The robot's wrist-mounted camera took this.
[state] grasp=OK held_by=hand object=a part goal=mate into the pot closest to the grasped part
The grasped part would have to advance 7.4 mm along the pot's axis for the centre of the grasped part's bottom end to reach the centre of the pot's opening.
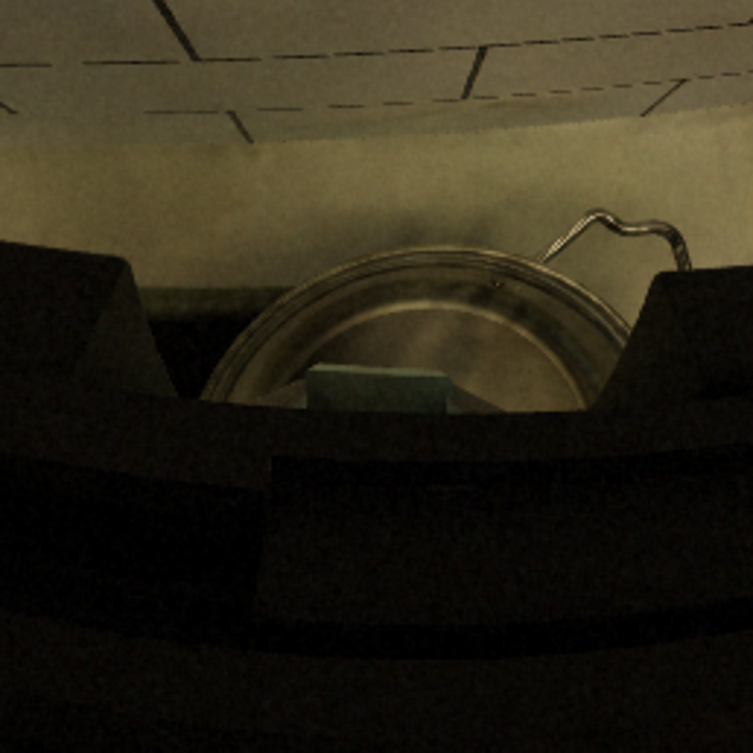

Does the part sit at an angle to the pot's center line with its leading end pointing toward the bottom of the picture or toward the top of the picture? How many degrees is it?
Can't tell exactly from this view: somewhere between 18° up and 12° down. A closer look or another angle would help.
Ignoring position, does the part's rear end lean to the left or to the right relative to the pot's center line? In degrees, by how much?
Unclear from this view: probably between 17° left and 13° right. I'd look again from closer, or from another side.
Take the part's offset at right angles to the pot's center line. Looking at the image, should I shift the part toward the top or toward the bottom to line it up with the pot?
Shift it toward the bottom of the image.
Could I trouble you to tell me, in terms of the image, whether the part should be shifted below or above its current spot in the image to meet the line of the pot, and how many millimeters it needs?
Below, 14 mm
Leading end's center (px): [375, 426]
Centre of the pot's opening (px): [438, 485]
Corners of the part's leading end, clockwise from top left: [314, 362], [442, 368], [437, 486], [308, 480]
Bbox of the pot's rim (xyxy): [194, 253, 674, 693]
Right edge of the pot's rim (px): [675, 465]
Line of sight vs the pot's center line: 12°
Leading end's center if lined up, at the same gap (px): [441, 492]
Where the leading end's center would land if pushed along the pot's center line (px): [375, 421]
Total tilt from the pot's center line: 0°
